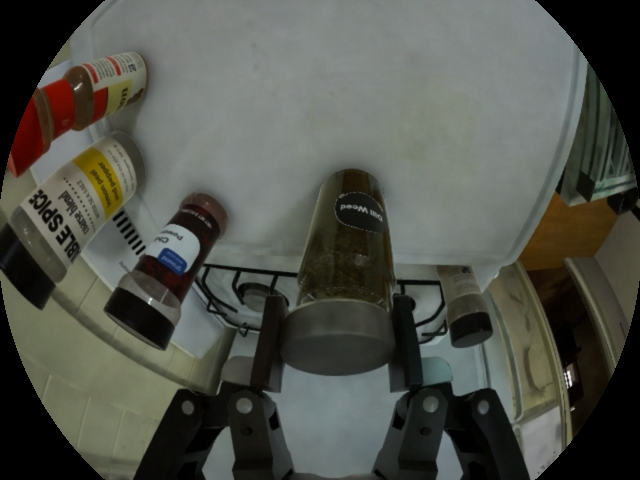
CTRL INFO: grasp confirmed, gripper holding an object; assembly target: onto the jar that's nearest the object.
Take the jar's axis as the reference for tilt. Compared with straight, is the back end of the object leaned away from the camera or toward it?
Toward the camera
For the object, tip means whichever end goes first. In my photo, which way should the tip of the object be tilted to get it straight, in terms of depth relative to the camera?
Toward the camera
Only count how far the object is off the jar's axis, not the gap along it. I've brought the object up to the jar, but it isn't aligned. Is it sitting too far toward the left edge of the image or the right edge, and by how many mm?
The left edge, 2.0 mm
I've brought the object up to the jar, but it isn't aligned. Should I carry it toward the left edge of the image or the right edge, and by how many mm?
The right edge, 2.0 mm
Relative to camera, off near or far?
Far
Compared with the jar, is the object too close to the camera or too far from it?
Too far
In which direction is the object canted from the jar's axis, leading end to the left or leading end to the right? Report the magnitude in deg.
5.7° left
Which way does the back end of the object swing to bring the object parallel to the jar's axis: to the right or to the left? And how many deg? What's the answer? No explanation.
5.7° left
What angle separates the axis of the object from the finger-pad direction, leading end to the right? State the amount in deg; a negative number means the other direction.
-0.1
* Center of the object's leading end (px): (337, 330)
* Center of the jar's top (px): (344, 312)
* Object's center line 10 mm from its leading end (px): (337, 351)
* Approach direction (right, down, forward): [0.14, -0.68, 0.72]
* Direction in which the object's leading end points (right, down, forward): [0.04, -0.62, 0.79]
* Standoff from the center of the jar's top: 5.6 mm
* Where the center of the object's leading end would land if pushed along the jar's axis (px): (338, 318)
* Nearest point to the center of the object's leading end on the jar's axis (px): (342, 325)
